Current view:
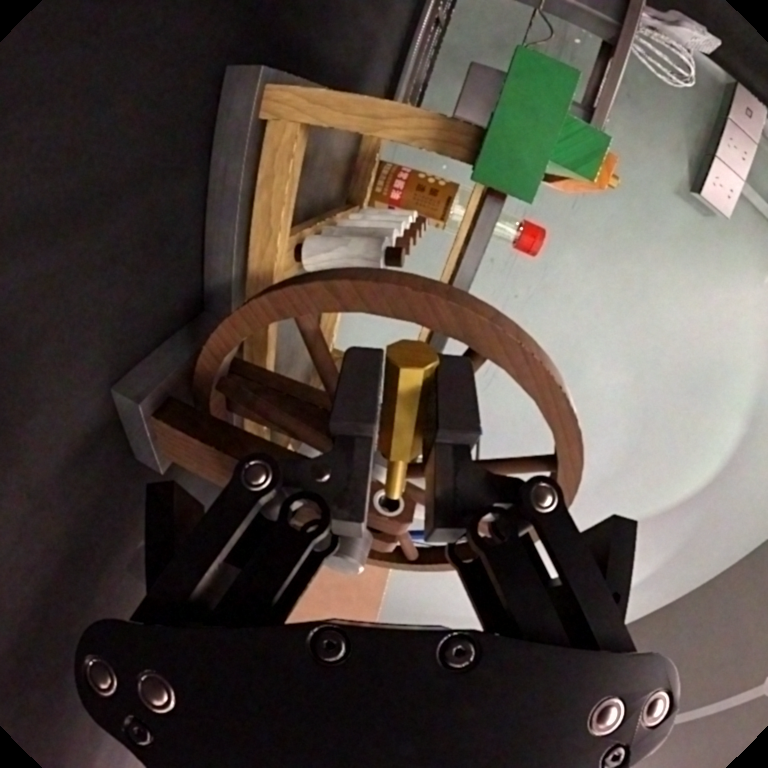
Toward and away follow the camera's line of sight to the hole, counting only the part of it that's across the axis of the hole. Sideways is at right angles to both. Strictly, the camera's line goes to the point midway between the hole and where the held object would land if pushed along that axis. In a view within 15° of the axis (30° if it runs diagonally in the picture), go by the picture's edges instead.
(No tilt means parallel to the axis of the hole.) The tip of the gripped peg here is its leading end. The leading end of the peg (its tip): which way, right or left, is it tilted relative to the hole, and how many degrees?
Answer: Right, 9.5°
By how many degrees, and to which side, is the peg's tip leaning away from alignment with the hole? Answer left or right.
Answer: 9.5 degrees, right
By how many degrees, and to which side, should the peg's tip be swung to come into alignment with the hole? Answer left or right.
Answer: 9.5 degrees, left
